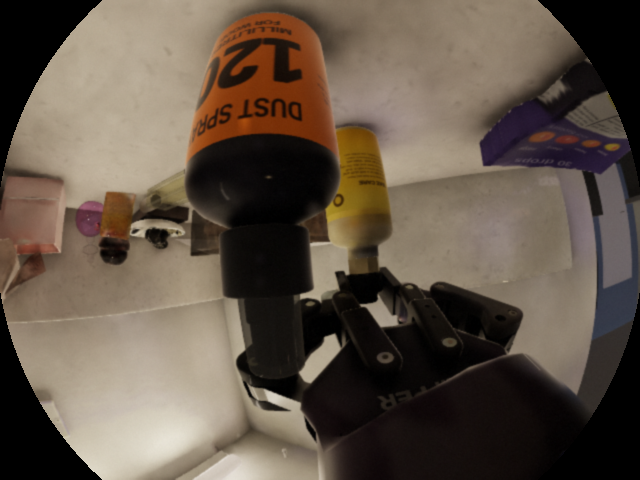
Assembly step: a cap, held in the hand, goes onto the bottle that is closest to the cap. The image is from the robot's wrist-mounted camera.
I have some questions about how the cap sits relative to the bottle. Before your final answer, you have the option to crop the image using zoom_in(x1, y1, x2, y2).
zoom_in(320, 240, 420, 340)
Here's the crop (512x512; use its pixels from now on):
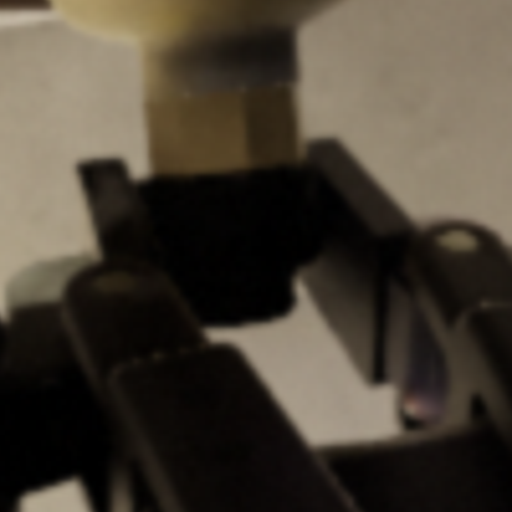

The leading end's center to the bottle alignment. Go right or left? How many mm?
right, 1.7 mm

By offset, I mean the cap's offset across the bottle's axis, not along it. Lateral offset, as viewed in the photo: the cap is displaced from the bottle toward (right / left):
Left

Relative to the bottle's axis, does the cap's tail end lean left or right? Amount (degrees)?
0°

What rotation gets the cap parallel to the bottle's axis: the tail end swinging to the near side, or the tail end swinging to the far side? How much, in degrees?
far side, 1°
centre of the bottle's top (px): (229, 166)
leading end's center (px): (218, 172)
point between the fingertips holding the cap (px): (204, 209)
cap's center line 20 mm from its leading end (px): (230, 312)
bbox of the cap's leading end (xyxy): [121, 161, 314, 183]
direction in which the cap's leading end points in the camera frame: [-0.09, -0.99, 0.11]
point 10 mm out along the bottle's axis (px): (236, 237)
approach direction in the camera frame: [-0.10, -0.99, 0.10]

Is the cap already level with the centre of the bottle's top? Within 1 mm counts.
yes
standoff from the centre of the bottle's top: 0.8 mm
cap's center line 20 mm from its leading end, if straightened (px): (230, 311)
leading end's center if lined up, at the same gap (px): (230, 172)
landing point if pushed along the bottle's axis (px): (217, 166)
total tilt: 1°
